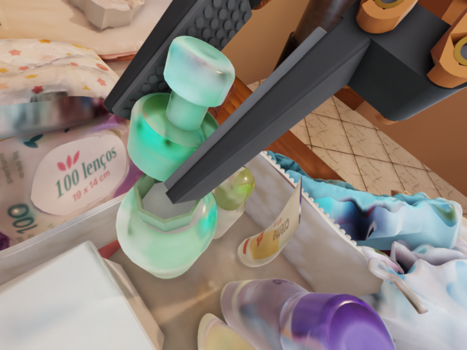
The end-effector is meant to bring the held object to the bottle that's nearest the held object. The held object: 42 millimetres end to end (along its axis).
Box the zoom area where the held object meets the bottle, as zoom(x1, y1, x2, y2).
zoom(30, 0, 300, 270)
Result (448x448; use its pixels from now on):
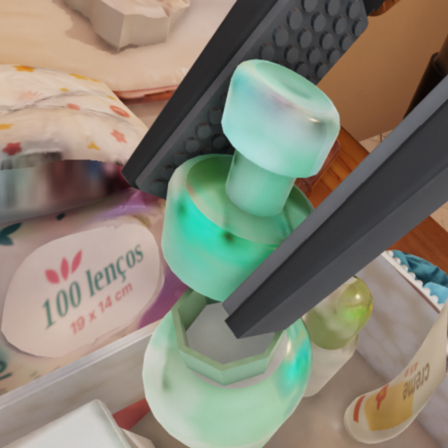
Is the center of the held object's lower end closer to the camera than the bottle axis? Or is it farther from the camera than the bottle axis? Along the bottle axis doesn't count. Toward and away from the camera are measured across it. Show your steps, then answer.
Bottom at [234, 251], bottle at [231, 315]
Gap along the axis ≈ 5.7 mm
Pushed straight on, it lands at [235, 264]
Its miss has a component of 50.7 px farther from the camera
Scale that way ≈ 3.31 px/mm
Offset = 50.7 / 3.31 = 15.3 mm
Answer: farther
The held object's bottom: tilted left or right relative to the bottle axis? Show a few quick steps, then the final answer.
Bottom at [234, 251]
30 mm back along its center line: [272, 150]
If it were straight, that would be at [233, 152]
The difference has a component of 40.4 px right
At about 5.54 px/mm, that's 40.4 / 5.54 = 7.3 mm
Its upper end leans asin(7.3 / 30) = 14° that way, so its bottom points left
Answer: left
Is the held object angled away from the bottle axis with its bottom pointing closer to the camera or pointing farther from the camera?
closer
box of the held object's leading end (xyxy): [161, 206, 295, 305]
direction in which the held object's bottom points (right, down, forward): [-0.46, 0.58, 0.67]
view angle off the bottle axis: 25 degrees
